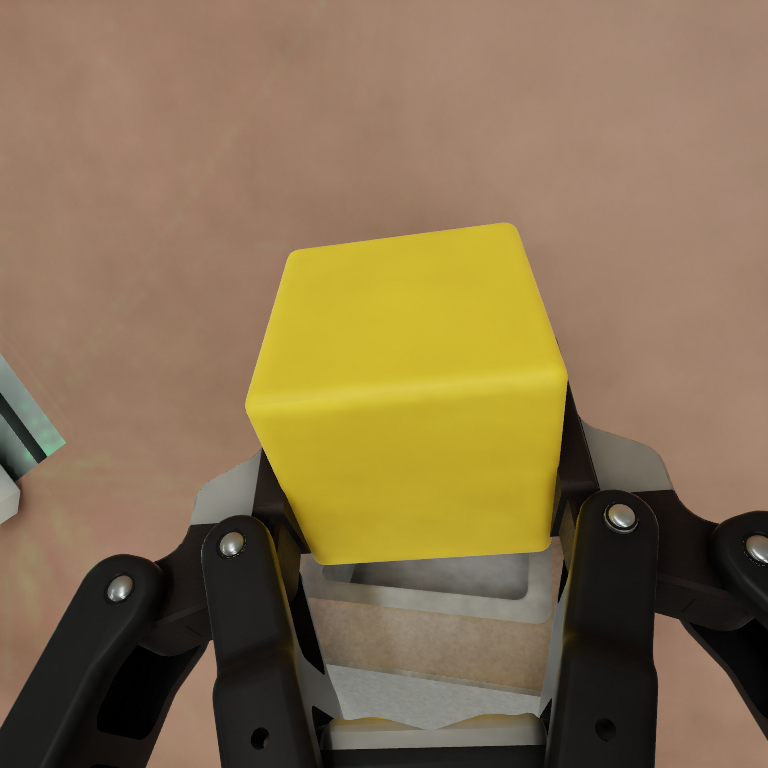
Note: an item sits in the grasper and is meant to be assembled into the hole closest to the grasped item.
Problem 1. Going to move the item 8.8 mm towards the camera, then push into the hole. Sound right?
No. That move goes the wrong way. Swing the item's rear end 8° away from the camera, pivoting on its leading end. Turn it 11° clockwise, as seen from its rear end. Shift the item 8.8 mm away from the camera. Then push it straight in.

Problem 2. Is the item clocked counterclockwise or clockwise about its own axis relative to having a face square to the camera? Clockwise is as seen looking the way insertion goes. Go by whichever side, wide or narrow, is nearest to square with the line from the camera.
clockwise

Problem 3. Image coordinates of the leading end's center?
[426, 469]

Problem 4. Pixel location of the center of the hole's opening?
[434, 509]

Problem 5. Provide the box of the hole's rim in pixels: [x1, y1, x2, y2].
[318, 445, 532, 601]

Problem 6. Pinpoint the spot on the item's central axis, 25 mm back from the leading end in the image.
[414, 396]

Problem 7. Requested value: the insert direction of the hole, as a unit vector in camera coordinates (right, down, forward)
[0.18, 0.82, 0.55]

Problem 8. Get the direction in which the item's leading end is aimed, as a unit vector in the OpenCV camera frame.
[0.15, 0.73, 0.67]

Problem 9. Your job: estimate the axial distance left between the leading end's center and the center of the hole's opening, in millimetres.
23.7

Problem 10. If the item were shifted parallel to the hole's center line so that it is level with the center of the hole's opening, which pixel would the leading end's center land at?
[437, 533]
